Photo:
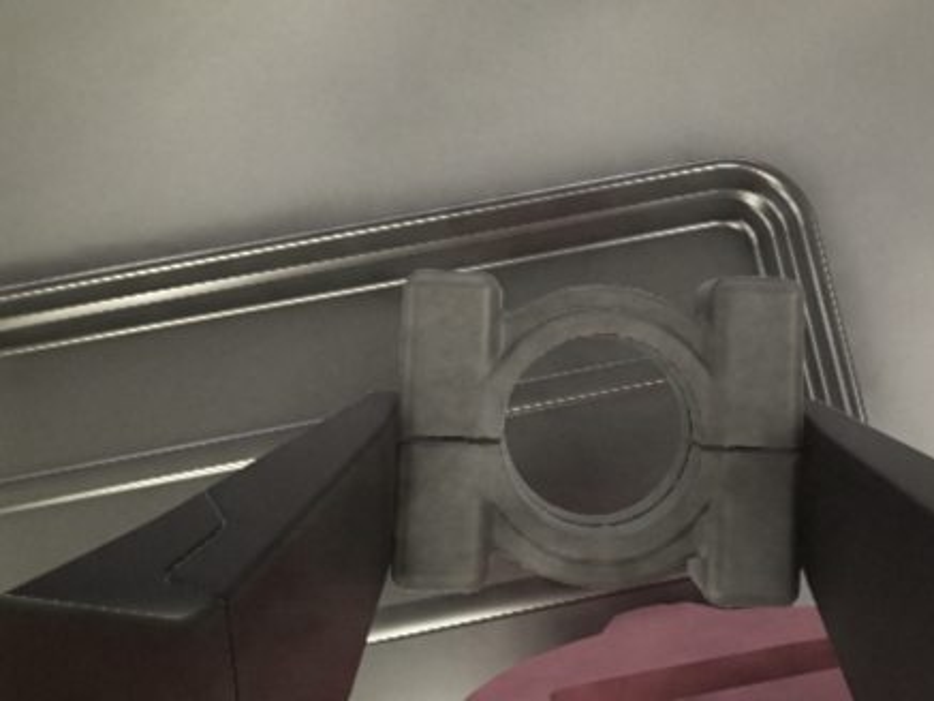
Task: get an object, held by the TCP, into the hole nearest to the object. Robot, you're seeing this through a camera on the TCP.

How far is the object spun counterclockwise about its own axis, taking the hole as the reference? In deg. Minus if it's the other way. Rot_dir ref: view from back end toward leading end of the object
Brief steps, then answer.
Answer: Across its leading end, its midline runs from (400, 585) to (786, 596)
Matched to the hole, that would run from (399, 586) to (784, 595)
So it's rolled about 1° clockwise
Answer: -1

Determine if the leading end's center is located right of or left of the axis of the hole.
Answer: left

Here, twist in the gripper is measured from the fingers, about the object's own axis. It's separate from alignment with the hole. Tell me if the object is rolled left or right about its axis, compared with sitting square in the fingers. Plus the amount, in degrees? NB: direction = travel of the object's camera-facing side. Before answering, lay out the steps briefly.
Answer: Across its leading end, its midline runs from (400, 585) to (786, 596)
Square in the fingers, that would run from (400, 585) to (786, 597)
So it's rolled about 0°
Answer: 0°

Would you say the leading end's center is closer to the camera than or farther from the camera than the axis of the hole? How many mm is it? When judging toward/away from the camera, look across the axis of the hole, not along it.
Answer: 38.2 mm closer

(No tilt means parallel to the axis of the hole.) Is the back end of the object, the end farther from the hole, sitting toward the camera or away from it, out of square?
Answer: Toward the camera

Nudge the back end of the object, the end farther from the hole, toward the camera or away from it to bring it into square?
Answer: Away from it

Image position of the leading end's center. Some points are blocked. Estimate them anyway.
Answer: (594, 591)

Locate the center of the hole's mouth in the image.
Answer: (706, 675)

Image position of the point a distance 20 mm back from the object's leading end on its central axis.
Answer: (599, 427)

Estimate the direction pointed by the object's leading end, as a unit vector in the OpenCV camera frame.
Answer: [-0.04, 1.00, -0.07]

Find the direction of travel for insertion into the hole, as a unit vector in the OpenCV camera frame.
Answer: [0.17, 0.97, -0.16]

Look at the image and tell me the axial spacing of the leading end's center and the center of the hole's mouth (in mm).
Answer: 22.8

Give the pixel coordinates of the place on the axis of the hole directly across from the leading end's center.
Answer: (678, 532)
